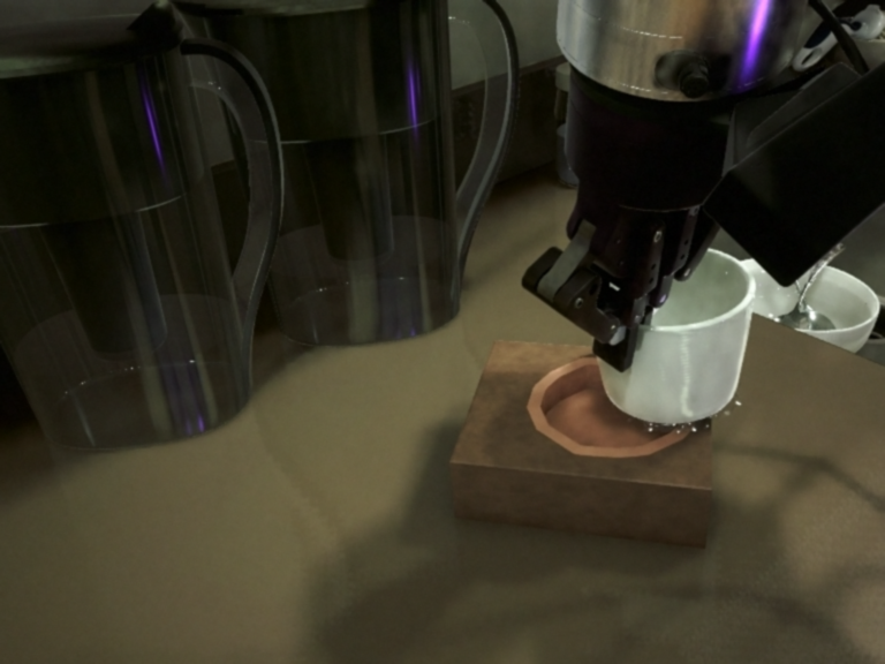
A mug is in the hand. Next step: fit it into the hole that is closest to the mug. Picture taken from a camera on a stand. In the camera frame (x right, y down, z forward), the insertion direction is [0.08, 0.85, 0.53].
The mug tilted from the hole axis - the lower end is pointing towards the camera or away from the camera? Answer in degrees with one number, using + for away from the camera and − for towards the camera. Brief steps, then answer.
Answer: Lower end at (668, 388)
50 mm back along its center line: (666, 315)
If it were straight, that would be at (673, 314)
The difference has a component of 1.4 px towards the camera
At about 0.94 px/mm, that's 1.4 / 0.94 = 1.5 mm
Its rear end leans asin(1.5 / 50) = 2° that way, so its lower end points away from the camera
Answer: 2
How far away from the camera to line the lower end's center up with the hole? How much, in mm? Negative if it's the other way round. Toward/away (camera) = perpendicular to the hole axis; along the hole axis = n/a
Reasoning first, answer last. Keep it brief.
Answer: Lower end at (668, 388), hole at (609, 403)
Gap along the axis ≈ 6.0 mm
Pushed straight in, it lands at (667, 396)
Its miss has a component of 10.6 px away from the camera
Scale that way ≈ 1.02 px/mm
Offset = 10.6 / 1.02 = 10.4 mm
Answer: -10.4
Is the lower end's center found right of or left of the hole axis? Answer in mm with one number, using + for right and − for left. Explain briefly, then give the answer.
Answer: Lower end at (668, 388), hole at (609, 403)
Gap along the axis ≈ 6.0 mm
Pushed straight in, it lands at (667, 396)
Its miss has a component of 57.7 px right
Scale that way ≈ 1.77 px/mm
Offset = 57.7 / 1.77 = 32.6 mm
Answer: 32.6
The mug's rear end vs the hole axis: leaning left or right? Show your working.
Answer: Lower end at (668, 388)
50 mm back along its center line: (666, 315)
If it were straight, that would be at (673, 314)
The difference has a component of 6.9 px left
At about 1.89 px/mm, that's 6.9 / 1.89 = 3.7 mm
Its rear end leans asin(3.7 / 50) = 4° that way, so its lower end points right
Answer: left
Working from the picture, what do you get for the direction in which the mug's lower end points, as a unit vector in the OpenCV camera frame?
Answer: [0.15, 0.83, 0.53]
